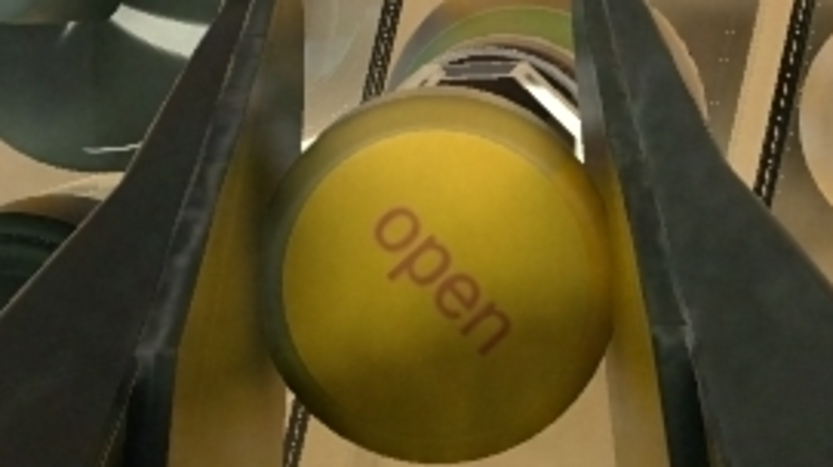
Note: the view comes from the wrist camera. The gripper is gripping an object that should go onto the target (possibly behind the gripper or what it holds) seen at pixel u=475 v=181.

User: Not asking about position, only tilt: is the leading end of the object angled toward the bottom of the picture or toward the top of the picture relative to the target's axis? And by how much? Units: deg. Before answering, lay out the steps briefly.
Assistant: Leading end at (439, 254)
10 mm back along its center line: (436, 276)
If it were straight, that would be at (422, 271)
The difference has a component of 5.5 px toward the bottom of the picture
At about 11.29 px/mm, that's 5.5 / 11.29 = 0.5 mm
Its tail end leans asin(0.5 / 10) = 3° that way, so its leading end points toward the top of the picture
Answer: Up, 3°
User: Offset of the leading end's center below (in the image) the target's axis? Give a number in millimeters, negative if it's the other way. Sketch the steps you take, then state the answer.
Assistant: Leading end at (439, 254), target at (475, 181)
Gap along the axis ≈ 14.8 mm
Pushed straight on, it lands at (459, 233)
Its miss has a component of 52.7 px toward the bottom of the picture
Scale that way ≈ 9.38 px/mm
Offset = 52.7 / 9.38 = 5.6 mm
Answer: 5.6
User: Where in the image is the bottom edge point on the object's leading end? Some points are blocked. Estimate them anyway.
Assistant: (439, 424)
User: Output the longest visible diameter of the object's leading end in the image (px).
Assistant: 341 px
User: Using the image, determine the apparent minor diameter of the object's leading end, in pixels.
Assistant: 336 px
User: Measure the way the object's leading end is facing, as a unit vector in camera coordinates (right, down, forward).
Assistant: [0.02, 0.02, 1.00]
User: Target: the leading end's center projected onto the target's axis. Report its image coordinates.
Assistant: (456, 196)
